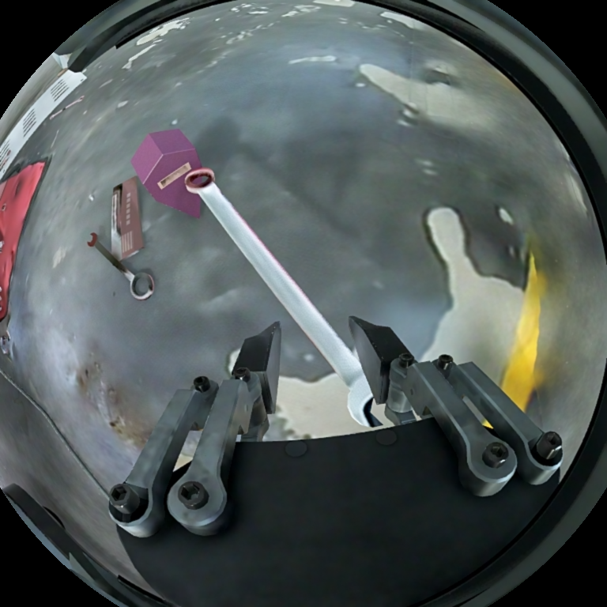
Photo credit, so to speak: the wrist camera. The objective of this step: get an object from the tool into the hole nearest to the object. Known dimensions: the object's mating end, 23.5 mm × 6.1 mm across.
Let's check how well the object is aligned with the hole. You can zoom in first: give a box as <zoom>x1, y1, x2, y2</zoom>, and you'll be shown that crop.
<zoom>110, 100, 250, 240</zoom>
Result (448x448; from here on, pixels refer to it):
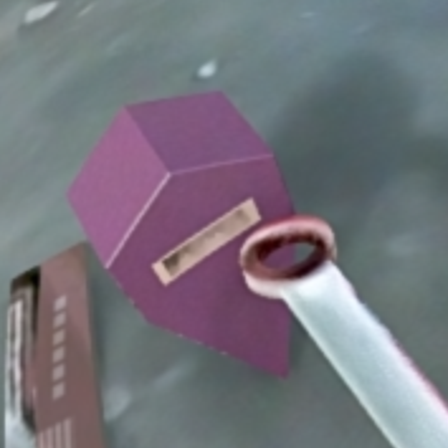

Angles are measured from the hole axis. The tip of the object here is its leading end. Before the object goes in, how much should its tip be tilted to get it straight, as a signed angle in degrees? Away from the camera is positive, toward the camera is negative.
-9°

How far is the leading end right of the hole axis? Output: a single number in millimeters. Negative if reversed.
14

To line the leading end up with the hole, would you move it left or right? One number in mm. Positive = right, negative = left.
-14

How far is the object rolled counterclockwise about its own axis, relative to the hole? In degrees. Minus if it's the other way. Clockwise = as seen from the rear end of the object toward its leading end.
-7
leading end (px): (270, 232)
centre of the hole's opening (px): (207, 241)
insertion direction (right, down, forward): [-0.62, -0.79, 0.01]
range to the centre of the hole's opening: 22.0 cm

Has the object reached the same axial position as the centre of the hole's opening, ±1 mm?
no
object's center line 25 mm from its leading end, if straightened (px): (316, 292)
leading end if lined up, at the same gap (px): (225, 268)
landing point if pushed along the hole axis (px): (250, 206)
